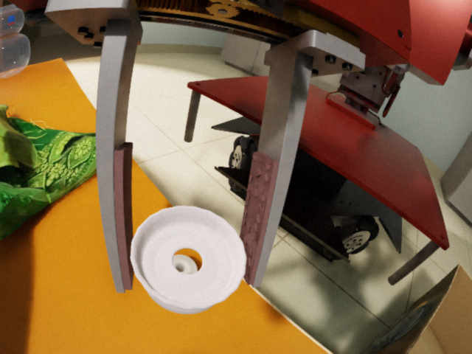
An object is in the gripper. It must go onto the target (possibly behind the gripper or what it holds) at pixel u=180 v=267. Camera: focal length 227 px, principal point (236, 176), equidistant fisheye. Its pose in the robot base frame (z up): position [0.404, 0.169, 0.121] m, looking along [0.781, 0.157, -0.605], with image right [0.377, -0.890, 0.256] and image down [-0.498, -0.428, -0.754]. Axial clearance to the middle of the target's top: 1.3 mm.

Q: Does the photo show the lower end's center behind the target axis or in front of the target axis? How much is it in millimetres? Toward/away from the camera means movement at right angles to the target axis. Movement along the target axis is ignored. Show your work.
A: Lower end at (185, 272), target at (180, 267)
Gap along the axis ≈ 1.3 mm
Pushed straight on, it lands at (184, 274)
Its miss has a component of 5.3 px toward the viewer
Scale that way ≈ 1.78 px/mm
Offset = 5.3 / 1.78 = 3.0 mm
Answer: in front, 3.0 mm
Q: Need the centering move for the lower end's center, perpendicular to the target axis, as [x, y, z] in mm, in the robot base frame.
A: [1.8, 3.4, 0.0]
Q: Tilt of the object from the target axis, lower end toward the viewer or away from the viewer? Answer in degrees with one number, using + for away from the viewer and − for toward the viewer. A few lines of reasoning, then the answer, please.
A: If it were straight, the object would be seen about 26° from end-on
It's seen about 23° from end-on
Its upper end leans 26 - 23 = 3° toward the viewer, so its lower end points away from the viewer
Answer: 3
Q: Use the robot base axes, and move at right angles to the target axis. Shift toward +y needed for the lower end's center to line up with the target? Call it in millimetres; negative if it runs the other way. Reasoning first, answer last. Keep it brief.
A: Move to the right ≈ -2.5 mm, along [0.38, -0.92, 0.00]
Move away from the viewer ≈ 3.0 mm, along [0.92, 0.38, 0.00]
y: -2.5 × -0.92 + 3.0 × 0.38 = 3.4 mm
Answer: 3.4
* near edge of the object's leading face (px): (179, 313)
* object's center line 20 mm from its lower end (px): (189, 254)
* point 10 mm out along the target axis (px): (182, 258)
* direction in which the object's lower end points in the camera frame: [-0.26, 0.72, 0.65]
